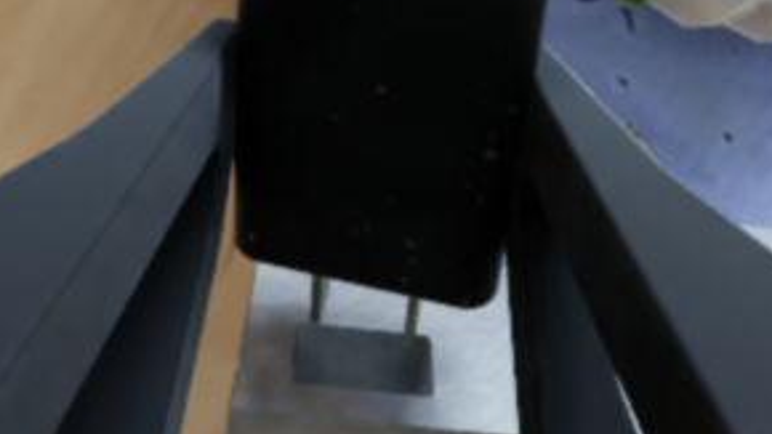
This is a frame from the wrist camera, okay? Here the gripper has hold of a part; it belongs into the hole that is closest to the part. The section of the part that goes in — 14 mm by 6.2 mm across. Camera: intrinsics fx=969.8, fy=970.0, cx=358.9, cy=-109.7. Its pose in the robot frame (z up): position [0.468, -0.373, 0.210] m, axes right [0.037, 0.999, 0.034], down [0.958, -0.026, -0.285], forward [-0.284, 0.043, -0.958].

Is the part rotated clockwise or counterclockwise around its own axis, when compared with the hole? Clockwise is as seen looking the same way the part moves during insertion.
clockwise
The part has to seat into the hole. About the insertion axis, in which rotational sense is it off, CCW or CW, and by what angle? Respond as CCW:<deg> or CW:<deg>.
CW:11
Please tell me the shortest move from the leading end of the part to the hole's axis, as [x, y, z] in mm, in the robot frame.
[2.7, -0.3, 4.0]
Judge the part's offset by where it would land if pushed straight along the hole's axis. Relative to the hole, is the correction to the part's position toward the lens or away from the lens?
Toward the lens
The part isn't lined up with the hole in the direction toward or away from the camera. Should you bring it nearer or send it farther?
Nearer
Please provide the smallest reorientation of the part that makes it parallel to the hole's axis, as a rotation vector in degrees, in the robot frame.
[-2, -7, -1]
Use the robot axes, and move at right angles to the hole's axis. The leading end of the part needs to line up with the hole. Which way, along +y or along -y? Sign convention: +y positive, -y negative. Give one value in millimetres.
0
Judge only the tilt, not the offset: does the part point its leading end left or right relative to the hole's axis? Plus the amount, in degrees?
1 degree right
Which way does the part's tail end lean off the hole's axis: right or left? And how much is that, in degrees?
1 degree left
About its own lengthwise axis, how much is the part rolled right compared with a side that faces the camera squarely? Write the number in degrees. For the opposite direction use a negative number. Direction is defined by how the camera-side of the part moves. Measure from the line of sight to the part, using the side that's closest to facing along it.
-8
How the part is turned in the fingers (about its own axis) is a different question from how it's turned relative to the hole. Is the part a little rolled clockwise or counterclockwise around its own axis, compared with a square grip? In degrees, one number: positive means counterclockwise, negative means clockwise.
-10
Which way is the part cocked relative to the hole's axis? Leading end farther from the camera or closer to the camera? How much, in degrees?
7 degrees farther
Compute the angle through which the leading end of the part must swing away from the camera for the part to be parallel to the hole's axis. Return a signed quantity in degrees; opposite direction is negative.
-7
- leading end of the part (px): (365, 317)
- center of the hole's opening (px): (362, 358)
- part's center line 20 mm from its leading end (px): (376, 202)
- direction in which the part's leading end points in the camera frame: [-0.07, 0.90, 0.42]
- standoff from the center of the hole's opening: 2 mm
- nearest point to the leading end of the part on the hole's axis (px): (364, 344)
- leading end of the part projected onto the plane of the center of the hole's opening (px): (363, 330)
